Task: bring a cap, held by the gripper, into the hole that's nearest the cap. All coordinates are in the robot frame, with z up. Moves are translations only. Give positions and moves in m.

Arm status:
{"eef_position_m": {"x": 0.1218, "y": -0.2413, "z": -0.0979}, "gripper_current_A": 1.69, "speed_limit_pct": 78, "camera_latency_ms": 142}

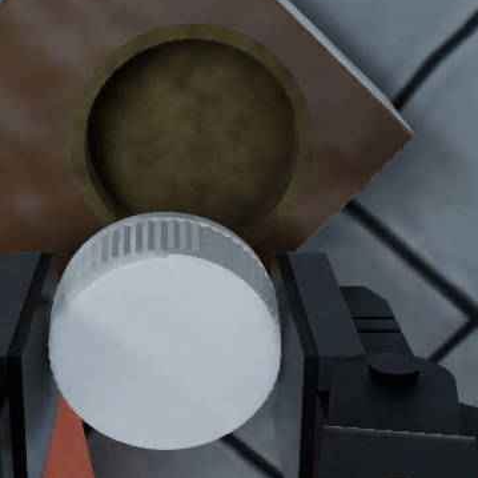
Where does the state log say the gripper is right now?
{"x": 0.1218, "y": -0.2413, "z": -0.0979}
